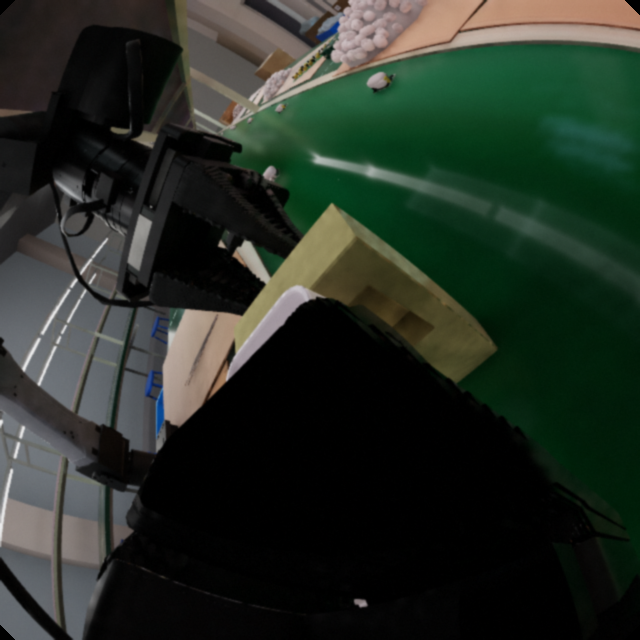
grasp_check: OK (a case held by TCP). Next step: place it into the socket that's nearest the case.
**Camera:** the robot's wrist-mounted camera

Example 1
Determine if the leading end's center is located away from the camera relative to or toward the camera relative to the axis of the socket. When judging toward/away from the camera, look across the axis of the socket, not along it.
Toward

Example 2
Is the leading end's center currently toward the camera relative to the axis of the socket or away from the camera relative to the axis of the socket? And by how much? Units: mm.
Toward, 17.9 mm
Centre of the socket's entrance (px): [363, 348]
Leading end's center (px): [310, 345]
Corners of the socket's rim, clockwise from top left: [367, 284], [435, 327], [360, 391], [283, 370]
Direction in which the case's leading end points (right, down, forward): [-0.24, -0.68, 0.69]
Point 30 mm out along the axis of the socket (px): [392, 415]
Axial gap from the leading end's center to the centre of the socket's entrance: 3.9 mm
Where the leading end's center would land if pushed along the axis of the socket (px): [307, 337]
